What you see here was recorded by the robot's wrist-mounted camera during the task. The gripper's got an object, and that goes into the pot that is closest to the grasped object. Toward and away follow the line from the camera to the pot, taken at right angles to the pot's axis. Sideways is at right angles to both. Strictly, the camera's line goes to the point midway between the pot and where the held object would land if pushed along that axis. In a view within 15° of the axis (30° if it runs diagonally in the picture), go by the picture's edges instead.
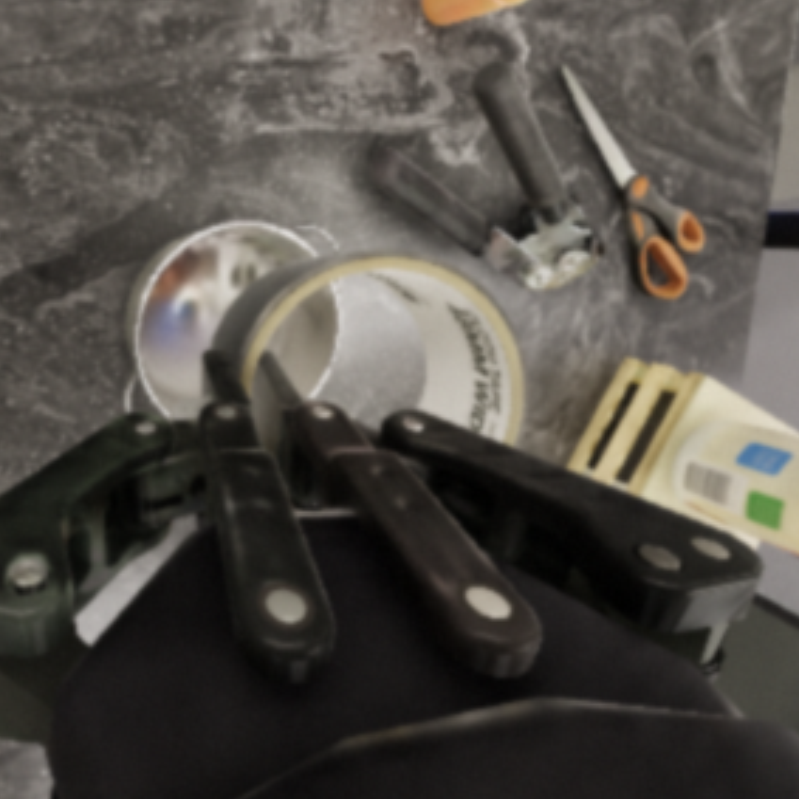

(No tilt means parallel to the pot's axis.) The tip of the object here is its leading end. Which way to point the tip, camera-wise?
Toward the camera.

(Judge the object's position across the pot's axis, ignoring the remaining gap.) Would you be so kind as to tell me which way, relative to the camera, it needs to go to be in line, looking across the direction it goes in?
Away from the camera

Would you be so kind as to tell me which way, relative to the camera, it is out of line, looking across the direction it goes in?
Toward the camera
